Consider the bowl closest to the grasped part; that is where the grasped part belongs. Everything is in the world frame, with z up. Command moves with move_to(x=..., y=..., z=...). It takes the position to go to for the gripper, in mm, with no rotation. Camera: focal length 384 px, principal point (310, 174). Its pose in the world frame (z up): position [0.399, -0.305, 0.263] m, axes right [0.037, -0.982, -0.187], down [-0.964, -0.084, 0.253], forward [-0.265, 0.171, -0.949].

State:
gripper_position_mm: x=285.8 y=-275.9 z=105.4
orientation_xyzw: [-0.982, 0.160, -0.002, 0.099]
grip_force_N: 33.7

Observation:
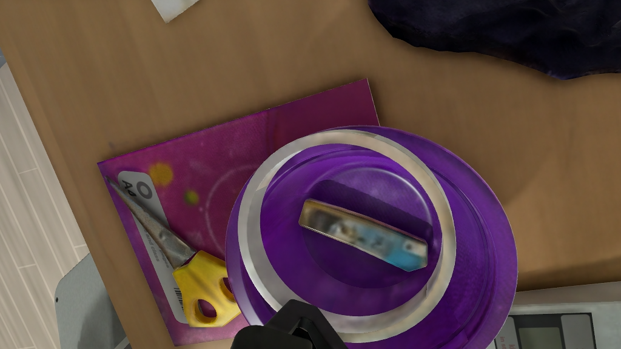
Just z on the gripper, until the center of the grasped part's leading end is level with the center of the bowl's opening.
move_to(x=285.8, y=-275.9, z=80.7)
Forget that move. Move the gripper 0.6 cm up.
move_to(x=285.8, y=-275.9, z=111.4)
